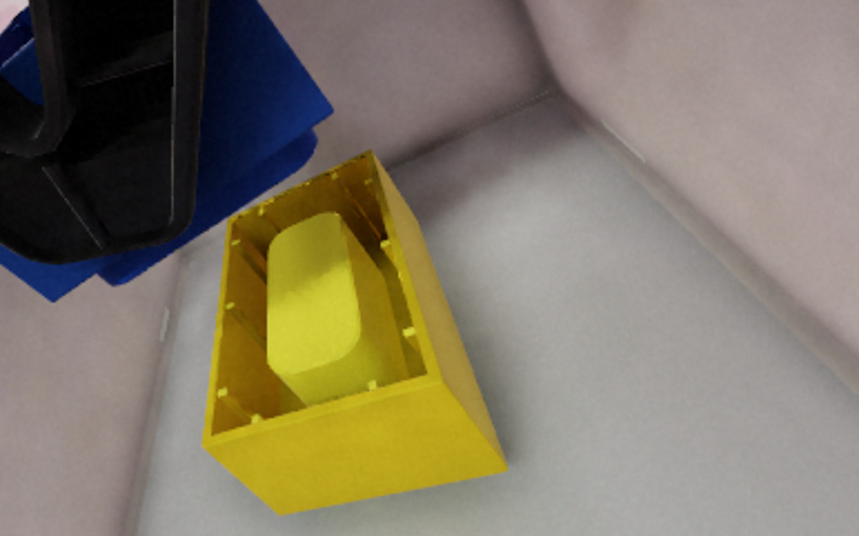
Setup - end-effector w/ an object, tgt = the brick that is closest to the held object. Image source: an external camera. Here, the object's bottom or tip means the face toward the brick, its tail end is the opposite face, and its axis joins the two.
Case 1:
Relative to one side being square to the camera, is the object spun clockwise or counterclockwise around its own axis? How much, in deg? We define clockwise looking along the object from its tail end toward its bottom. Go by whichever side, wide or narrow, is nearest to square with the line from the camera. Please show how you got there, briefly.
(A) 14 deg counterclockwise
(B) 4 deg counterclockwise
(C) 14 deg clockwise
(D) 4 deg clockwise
Across its bottom, its midline runs from [117, 186] to [278, 69]
Square to the camera, that would run from [118, 198] to [270, 62]
So it's rolled about 14° clockwise
Answer: C
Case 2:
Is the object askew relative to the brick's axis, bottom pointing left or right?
Right
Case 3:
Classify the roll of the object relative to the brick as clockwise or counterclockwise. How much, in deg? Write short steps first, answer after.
Across its bottom, its midline runs from [117, 186] to [278, 69]
Matched to the brick, that would run from [119, 176] to [280, 78]
So it's rolled about 10° counterclockwise
Answer: 10 deg counterclockwise
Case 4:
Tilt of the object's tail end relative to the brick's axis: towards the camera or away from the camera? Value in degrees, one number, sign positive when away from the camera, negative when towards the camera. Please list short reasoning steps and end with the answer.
Bottom at [193, 131]
10 mm back along its center line: [144, 75]
If it were straight, that would be at [146, 71]
The difference has a component of 1.2 px towards the camera
At about 1.56 px/mm, that's 1.2 / 1.56 = 0.8 mm
Its tail end leans asin(0.8 / 10) = 5° that way, so its bottom points away from the camera
Answer: -5
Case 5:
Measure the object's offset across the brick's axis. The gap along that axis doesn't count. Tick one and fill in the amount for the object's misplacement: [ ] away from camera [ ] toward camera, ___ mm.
Toward camera, 2.1 mm
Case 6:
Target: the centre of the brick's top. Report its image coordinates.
[299, 273]
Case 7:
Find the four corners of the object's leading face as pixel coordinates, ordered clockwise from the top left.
[124, 119], [250, 22], [328, 153], [106, 299]
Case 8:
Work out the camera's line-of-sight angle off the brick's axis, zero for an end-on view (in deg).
52
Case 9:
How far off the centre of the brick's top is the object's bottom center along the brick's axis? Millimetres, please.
30.0 mm
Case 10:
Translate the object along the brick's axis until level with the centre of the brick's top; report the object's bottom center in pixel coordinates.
[310, 276]
